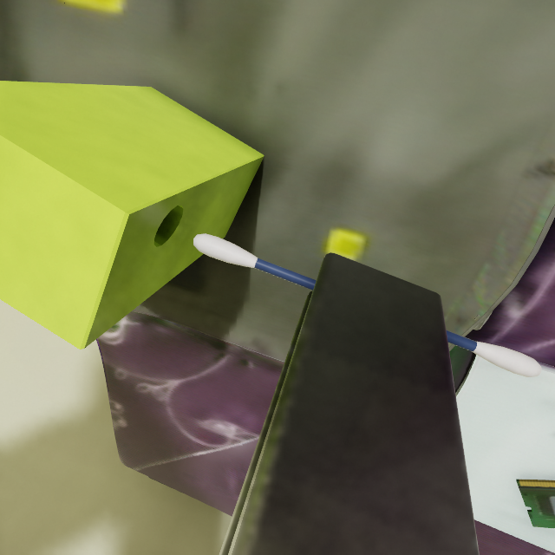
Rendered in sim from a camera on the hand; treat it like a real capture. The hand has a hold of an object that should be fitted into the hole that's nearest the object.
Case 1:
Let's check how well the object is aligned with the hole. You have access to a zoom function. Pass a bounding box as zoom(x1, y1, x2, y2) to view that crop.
zoom(70, 120, 320, 370)
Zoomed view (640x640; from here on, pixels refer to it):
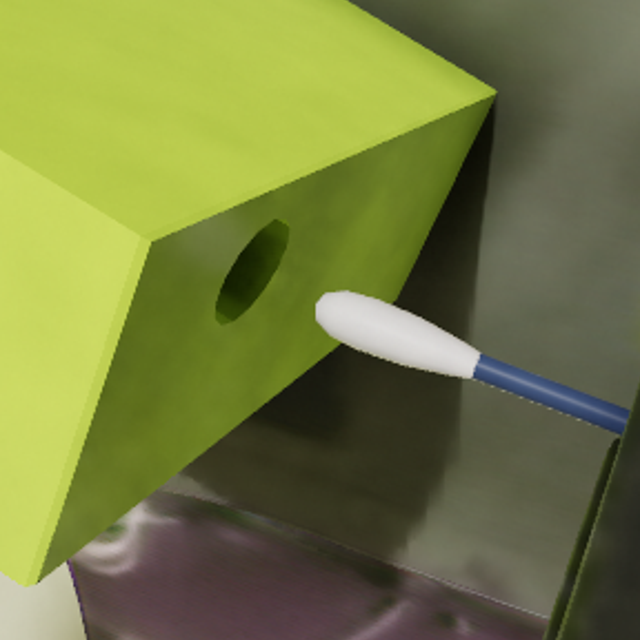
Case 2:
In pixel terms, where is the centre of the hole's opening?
(253, 271)
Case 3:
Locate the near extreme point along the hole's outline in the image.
(235, 260)
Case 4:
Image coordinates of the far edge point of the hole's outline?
(269, 281)
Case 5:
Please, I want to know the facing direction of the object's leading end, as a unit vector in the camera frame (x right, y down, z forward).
[-0.93, -0.36, 0.03]
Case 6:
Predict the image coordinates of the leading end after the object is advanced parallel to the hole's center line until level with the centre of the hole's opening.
(273, 278)
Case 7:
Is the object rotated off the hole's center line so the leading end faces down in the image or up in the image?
Down
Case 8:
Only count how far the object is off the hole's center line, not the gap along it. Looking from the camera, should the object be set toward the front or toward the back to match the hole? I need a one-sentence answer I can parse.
It should be set toward the front.
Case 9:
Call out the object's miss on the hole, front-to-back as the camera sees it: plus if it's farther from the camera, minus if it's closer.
+5.5 mm
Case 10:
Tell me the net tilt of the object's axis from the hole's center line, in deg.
11°
